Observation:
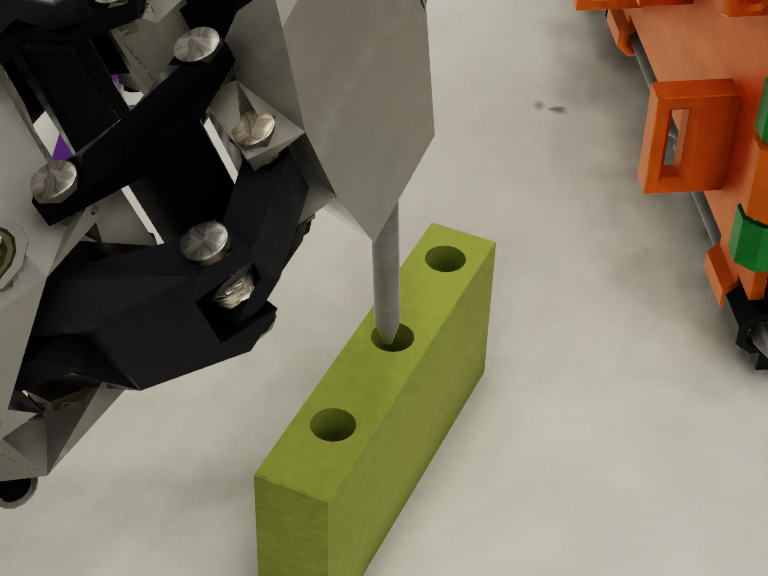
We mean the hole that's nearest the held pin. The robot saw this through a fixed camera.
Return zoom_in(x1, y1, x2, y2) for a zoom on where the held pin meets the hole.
zoom_in(300, 240, 490, 430)
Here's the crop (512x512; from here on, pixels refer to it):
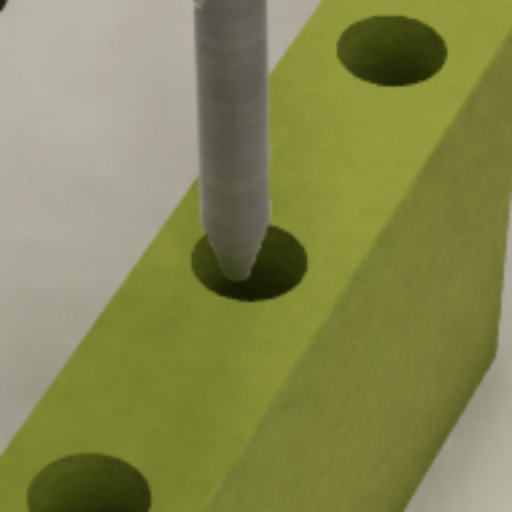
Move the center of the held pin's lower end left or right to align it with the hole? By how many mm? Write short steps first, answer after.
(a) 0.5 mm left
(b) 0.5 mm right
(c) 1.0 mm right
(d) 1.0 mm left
Bottom at (236, 275), hole at (249, 261)
Gap along the axis ≈ 5.7 mm
Pushed straight in, it lands at (235, 323)
Its miss has a component of 11.9 px left
Scale that way ≈ 11.49 px/mm
Offset = 11.9 / 11.49 = 1.0 mm
=> c
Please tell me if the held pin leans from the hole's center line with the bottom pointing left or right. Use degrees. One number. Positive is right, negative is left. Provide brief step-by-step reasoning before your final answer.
Bottom at (236, 275)
30 mm back along its center line: (230, 9)
If it were straight, that would be at (246, 4)
The difference has a component of 16.0 px left
At about 12.38 px/mm, that's 16.0 / 12.38 = 1.3 mm
Its top leans asin(1.3 / 30) = 2° that way, so its bottom points right
=> 2
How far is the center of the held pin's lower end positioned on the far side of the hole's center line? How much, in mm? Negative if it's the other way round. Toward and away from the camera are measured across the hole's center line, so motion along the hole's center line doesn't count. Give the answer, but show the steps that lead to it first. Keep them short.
Bottom at (236, 275), hole at (249, 261)
Gap along the axis ≈ 5.7 mm
Pushed straight in, it lands at (235, 323)
Its miss has a component of 62.7 px towards the camera
Scale that way ≈ 7.89 px/mm
Offset = 62.7 / 7.89 = 7.9 mm
=> -7.9
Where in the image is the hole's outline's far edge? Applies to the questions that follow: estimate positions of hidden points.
(250, 221)
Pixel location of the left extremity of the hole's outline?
(190, 258)
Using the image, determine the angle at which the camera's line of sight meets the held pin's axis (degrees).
46
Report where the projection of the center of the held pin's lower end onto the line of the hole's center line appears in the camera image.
(251, 213)
